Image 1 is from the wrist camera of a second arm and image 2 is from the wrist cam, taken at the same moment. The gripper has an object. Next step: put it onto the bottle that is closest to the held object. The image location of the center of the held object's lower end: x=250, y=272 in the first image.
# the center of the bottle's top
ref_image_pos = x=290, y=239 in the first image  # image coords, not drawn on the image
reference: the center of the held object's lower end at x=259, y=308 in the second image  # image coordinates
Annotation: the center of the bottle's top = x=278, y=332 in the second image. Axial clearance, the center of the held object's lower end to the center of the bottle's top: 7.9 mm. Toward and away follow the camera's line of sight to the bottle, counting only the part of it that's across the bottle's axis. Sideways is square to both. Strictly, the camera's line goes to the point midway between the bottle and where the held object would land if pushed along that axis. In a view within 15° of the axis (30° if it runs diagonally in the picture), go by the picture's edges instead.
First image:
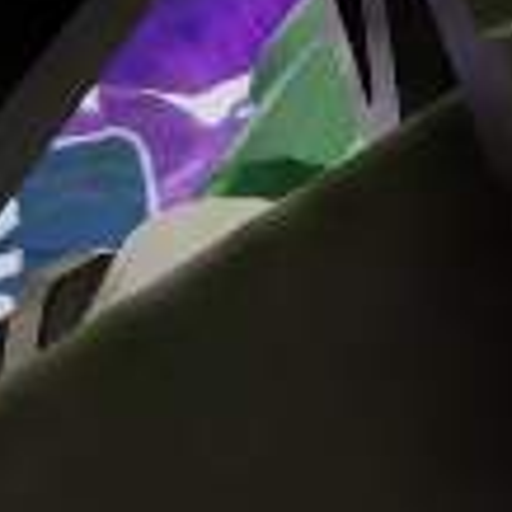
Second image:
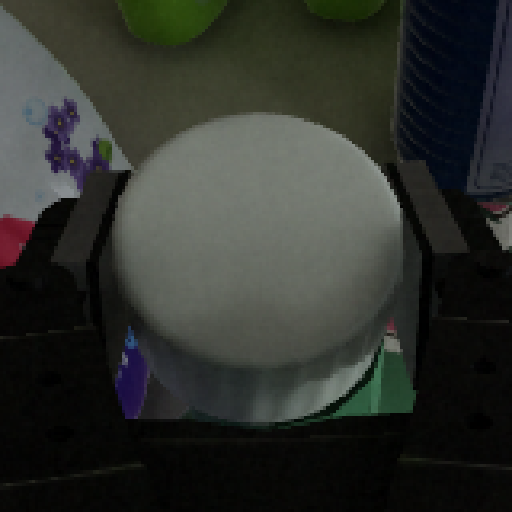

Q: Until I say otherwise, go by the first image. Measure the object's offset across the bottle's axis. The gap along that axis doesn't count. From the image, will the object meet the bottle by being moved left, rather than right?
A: No

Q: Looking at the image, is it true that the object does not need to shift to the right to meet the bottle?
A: No

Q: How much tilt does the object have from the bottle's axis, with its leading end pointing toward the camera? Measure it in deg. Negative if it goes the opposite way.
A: 9

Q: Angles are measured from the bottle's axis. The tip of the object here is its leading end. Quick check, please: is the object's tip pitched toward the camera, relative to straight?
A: Yes

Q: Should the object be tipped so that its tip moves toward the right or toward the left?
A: Its tip should move toward the right.

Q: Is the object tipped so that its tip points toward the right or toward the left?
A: Its tip points toward the left.
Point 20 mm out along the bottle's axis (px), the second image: x=273, y=269
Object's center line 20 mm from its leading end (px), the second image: x=259, y=265
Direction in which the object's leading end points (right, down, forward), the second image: [0.04, 0.54, 0.84]
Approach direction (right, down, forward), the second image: [0.10, 0.71, 0.69]
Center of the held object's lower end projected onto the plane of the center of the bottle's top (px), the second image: x=261, y=331
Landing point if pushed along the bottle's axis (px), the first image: x=273, y=237

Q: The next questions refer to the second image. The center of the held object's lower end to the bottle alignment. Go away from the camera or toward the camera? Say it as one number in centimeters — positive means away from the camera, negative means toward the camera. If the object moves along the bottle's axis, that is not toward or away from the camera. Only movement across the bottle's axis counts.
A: -0.05
